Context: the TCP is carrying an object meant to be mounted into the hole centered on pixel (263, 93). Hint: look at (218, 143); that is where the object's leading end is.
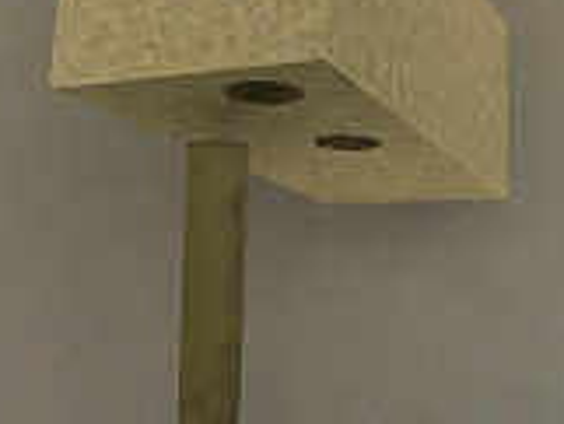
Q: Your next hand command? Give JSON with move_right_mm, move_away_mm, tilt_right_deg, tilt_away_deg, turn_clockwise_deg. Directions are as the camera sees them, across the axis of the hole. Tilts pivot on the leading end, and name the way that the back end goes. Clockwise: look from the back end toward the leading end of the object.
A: {"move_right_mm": 4.4, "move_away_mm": -8.7, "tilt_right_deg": -1, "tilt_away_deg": -19, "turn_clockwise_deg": 0}
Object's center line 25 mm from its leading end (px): (210, 366)
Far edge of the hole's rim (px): (262, 104)
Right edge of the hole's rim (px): (305, 95)
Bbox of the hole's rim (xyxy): [223, 81, 305, 104]
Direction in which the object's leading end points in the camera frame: [0.04, -0.99, -0.14]
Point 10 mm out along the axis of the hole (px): (258, 192)
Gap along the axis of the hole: 3 mm
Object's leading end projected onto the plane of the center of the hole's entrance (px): (220, 113)
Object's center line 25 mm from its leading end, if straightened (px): (203, 380)
